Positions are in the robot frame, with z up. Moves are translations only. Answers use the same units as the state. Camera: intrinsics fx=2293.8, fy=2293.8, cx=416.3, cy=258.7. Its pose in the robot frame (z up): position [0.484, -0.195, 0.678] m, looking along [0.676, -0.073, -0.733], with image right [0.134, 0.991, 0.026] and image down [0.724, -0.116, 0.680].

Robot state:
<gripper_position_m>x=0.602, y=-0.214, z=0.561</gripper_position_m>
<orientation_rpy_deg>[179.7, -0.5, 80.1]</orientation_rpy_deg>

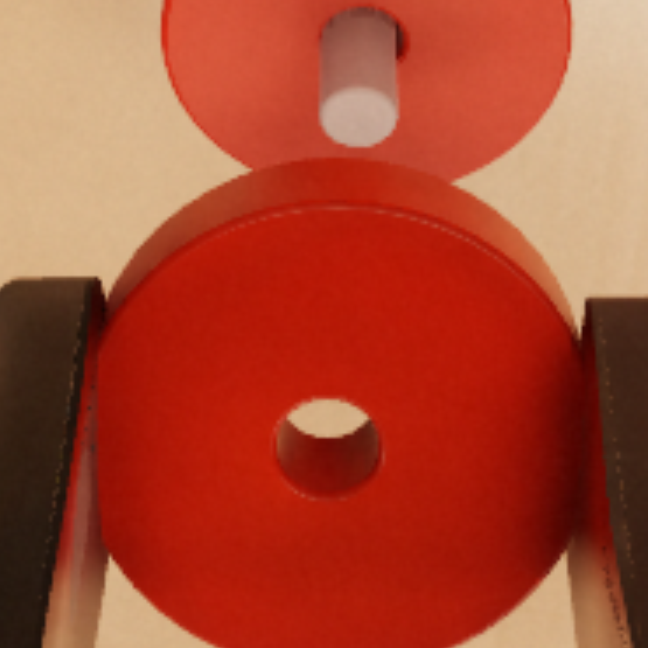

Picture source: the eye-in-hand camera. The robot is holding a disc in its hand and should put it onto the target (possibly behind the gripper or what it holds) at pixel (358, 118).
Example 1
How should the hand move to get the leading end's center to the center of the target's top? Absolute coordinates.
x=0.604, y=-0.213, z=0.527
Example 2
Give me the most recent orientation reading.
[179.7, -0.5, 80.1]
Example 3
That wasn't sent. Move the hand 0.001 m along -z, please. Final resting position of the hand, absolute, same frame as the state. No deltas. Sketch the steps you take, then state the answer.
Now at x=0.602, y=-0.214, z=0.561
Move by x=0.000, y=0.000, z=-0.001
x: 0.602 + 0.000 = 0.602
y: -0.214 + 0.000 = -0.214
z: 0.561 - 0.001 = 0.560
Answer: x=0.602, y=-0.214, z=0.560
